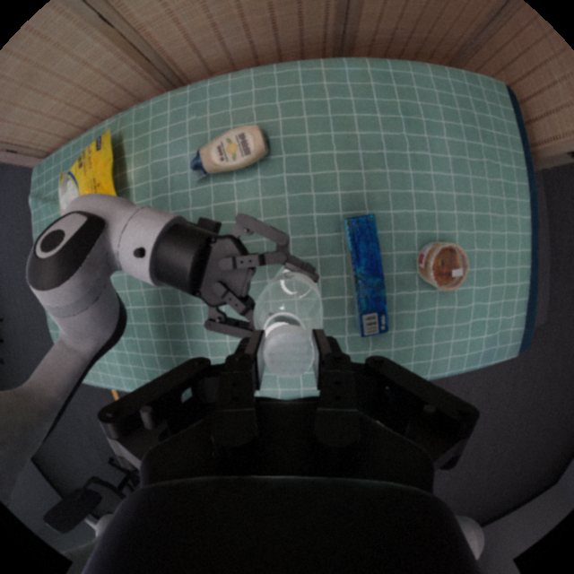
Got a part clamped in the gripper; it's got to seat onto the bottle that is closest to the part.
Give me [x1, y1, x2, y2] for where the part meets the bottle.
[250, 270, 350, 370]
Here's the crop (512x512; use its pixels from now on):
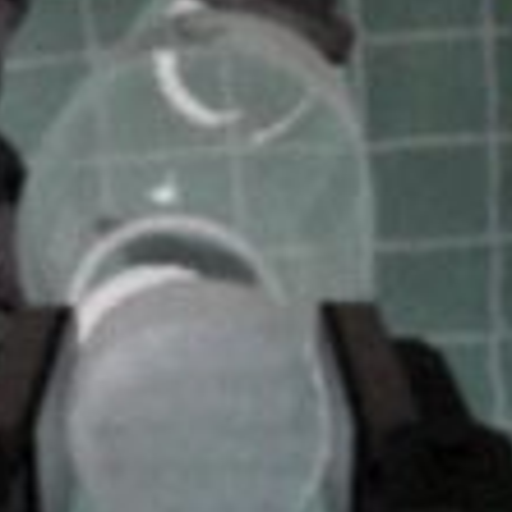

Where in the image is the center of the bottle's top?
[166, 357]

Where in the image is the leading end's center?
[197, 392]

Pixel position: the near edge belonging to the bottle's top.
[186, 265]

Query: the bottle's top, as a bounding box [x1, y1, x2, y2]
[66, 264, 267, 446]

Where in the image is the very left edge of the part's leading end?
[73, 369]

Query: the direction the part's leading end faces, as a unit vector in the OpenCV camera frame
[0.00, -0.19, 0.98]

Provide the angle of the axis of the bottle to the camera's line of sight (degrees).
24

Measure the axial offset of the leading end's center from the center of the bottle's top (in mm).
11.0

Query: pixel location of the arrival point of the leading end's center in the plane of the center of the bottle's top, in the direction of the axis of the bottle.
[203, 356]

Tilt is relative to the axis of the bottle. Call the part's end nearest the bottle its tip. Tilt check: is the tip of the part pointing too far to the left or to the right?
left

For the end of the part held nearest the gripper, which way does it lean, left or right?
right

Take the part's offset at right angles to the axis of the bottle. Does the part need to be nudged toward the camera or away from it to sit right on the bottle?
Away from it

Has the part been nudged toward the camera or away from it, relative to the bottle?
Toward it
